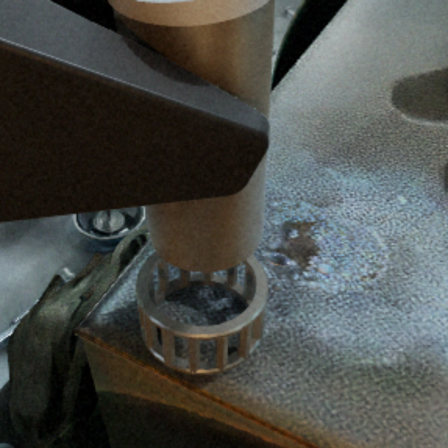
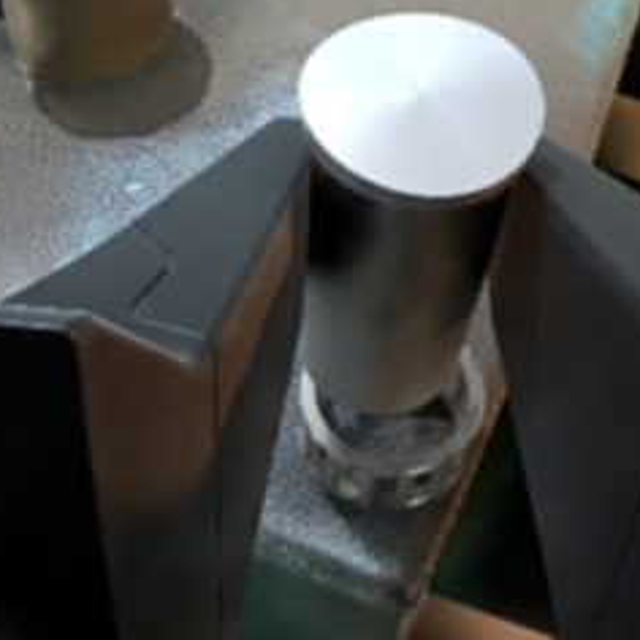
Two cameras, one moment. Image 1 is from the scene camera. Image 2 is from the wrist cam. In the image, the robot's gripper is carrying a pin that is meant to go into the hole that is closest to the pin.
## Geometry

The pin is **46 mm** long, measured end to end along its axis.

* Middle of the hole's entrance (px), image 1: (202, 282)
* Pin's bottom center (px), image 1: (206, 231)
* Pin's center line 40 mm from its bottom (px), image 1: (194, 6)
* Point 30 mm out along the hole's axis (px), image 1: (201, 151)
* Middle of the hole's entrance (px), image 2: (392, 389)
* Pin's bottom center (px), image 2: (379, 344)
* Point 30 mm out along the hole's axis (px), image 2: (413, 258)
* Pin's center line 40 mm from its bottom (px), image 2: (415, 135)
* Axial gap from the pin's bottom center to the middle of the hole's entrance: 10.9 mm
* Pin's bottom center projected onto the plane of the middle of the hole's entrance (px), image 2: (373, 385)
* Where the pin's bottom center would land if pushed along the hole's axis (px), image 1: (205, 272)
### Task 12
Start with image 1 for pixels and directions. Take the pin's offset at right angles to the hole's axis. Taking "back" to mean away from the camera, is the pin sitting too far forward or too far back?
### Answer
too far back
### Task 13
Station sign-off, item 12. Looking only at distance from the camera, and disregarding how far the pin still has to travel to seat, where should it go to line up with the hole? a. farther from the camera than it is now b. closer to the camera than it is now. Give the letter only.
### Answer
b
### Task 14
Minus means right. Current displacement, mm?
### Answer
-0.7 mm
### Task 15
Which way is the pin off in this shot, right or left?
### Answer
It's off to the right.
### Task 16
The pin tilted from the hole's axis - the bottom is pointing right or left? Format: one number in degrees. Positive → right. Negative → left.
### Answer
2
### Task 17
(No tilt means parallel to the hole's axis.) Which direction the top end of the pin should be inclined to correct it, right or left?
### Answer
It should be inclined to the right.
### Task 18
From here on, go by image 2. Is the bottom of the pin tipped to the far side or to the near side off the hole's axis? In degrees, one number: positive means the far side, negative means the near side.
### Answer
2
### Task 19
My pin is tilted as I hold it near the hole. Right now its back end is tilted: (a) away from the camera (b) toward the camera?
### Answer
b
